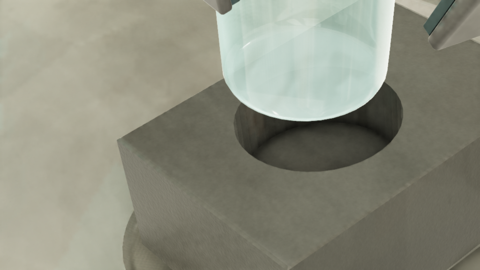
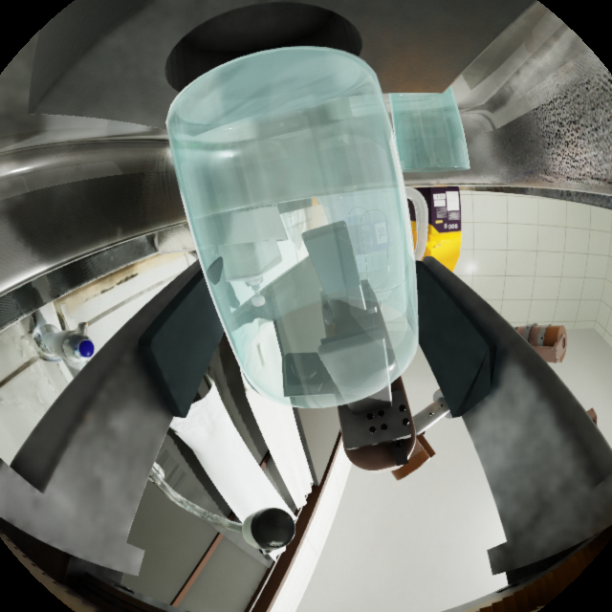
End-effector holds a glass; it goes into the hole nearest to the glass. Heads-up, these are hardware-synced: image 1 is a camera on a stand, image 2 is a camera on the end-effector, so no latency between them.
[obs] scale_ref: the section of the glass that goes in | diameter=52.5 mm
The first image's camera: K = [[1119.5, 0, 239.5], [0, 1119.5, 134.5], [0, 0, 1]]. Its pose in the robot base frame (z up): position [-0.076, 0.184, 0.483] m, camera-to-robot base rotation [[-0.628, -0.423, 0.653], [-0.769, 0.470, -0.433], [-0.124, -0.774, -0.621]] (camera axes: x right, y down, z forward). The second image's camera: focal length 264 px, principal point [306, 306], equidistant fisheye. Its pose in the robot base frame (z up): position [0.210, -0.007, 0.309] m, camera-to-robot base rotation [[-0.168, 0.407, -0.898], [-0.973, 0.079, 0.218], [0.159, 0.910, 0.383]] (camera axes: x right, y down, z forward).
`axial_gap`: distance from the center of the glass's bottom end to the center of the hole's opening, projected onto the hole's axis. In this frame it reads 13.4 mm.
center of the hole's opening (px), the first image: [317, 116]
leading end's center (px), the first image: [304, 72]
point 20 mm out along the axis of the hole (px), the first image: [312, 64]
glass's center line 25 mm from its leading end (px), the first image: [304, 5]
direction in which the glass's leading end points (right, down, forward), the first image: [0.04, 0.76, 0.65]
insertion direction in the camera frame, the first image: [0.12, 0.77, 0.62]
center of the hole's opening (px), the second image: [264, 62]
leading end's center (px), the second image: [269, 92]
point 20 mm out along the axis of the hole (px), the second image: [275, 122]
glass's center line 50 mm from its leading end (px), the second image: [313, 276]
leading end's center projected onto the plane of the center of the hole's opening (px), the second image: [262, 52]
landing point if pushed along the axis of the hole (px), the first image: [308, 106]
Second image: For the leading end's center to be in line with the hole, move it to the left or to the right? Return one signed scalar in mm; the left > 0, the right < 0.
-0.1
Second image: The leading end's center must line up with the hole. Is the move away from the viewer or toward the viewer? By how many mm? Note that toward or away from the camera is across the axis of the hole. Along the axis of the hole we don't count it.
away, 6.1 mm
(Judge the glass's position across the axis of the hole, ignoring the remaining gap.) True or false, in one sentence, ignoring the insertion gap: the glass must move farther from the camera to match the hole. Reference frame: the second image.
True, it must move farther from the camera.
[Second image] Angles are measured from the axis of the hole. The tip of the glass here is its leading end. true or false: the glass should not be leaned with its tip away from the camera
false
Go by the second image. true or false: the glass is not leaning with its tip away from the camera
true
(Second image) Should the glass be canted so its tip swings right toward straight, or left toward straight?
Right
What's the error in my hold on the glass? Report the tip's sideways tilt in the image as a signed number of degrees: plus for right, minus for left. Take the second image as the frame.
-4°
